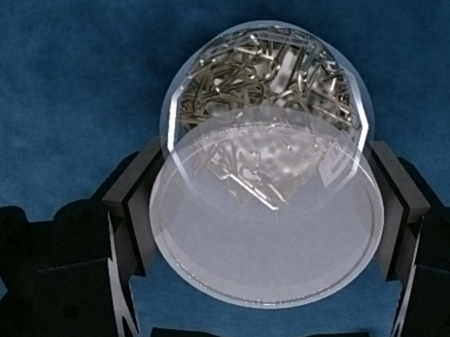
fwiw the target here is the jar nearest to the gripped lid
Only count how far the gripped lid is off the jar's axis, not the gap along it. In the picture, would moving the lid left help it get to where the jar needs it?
No
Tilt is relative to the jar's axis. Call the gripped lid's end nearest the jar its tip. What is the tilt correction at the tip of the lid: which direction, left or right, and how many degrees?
Left, 3.9°
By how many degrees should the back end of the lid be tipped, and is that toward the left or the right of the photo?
3.9°, toward the right.
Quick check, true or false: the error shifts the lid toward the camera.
False
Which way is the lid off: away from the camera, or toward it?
away
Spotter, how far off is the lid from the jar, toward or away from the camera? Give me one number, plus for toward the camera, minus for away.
-18.9 mm
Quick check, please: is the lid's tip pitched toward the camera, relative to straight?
Yes
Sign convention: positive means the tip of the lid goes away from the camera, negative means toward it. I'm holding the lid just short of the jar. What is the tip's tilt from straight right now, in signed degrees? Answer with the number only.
-4.2
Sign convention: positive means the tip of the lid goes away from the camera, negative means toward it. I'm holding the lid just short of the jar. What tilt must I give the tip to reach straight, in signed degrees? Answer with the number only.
4.2
